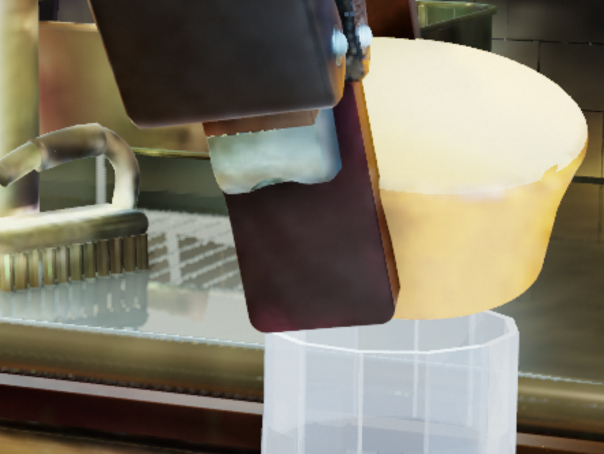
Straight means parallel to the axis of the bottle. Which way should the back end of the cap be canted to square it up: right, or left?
It should be canted left.
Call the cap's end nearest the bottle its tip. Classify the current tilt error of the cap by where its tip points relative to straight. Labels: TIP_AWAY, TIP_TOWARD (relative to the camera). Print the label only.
TIP_AWAY
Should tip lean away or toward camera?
toward
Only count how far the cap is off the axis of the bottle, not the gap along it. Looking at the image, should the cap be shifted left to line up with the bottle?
Yes
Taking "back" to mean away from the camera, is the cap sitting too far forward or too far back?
too far forward
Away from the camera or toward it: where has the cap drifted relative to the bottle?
Toward it
